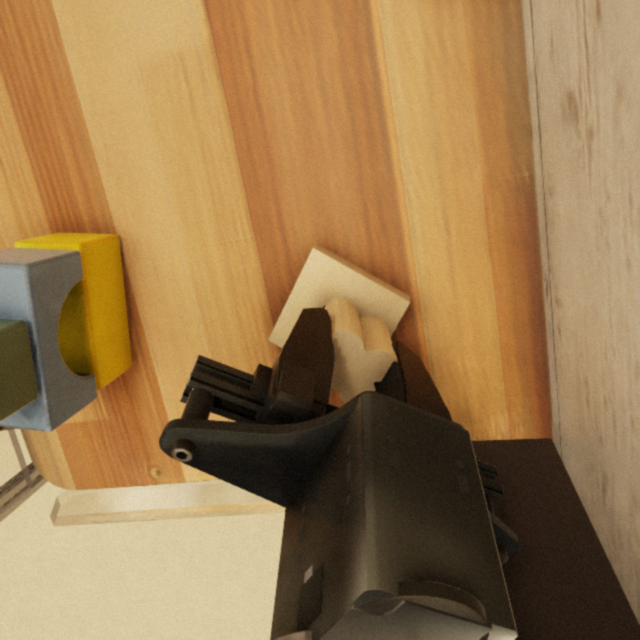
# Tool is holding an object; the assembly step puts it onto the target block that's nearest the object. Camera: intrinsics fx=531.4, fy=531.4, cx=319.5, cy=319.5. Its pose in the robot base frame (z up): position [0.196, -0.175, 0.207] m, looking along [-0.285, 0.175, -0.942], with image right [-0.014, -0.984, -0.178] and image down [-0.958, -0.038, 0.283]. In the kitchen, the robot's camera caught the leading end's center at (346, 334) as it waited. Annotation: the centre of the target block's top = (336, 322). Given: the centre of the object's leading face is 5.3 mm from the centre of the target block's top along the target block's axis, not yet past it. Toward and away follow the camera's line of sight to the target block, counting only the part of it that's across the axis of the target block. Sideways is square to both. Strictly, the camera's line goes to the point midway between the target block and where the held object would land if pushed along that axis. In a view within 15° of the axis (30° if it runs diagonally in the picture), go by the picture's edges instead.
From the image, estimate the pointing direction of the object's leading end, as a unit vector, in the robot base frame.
[0.16, 0.20, -0.97]

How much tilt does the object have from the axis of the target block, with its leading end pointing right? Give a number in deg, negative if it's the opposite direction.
-14

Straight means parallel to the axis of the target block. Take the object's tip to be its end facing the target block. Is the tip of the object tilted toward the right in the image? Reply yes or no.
no

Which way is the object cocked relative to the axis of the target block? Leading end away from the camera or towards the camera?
towards

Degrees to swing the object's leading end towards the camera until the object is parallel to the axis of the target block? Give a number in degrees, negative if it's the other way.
-4

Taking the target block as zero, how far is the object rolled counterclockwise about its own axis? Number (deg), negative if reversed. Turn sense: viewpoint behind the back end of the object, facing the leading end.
-7

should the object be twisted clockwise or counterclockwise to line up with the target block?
counterclockwise

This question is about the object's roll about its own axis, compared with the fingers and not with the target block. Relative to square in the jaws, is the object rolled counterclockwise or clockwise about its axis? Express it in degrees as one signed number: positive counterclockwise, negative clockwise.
-7

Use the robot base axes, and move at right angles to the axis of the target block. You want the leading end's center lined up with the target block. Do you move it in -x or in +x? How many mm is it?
+x, 3.1 mm

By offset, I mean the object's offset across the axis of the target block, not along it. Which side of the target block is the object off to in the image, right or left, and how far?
Right, 5.3 mm

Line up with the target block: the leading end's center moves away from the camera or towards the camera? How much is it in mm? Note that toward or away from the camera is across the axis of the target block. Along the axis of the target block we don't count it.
towards, 1.0 mm

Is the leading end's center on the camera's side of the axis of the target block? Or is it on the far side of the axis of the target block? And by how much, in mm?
far side, 1.0 mm

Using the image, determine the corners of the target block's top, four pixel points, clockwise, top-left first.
(312, 247), (413, 300), (359, 393), (265, 343)

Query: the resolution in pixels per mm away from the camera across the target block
2.4

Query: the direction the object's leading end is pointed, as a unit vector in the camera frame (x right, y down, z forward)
[-0.03, -0.44, 0.90]

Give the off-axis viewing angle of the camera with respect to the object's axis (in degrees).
28 degrees

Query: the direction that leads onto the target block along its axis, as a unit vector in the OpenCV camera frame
[0.18, -0.28, 0.94]

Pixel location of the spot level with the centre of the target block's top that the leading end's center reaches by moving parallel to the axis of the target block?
(347, 330)
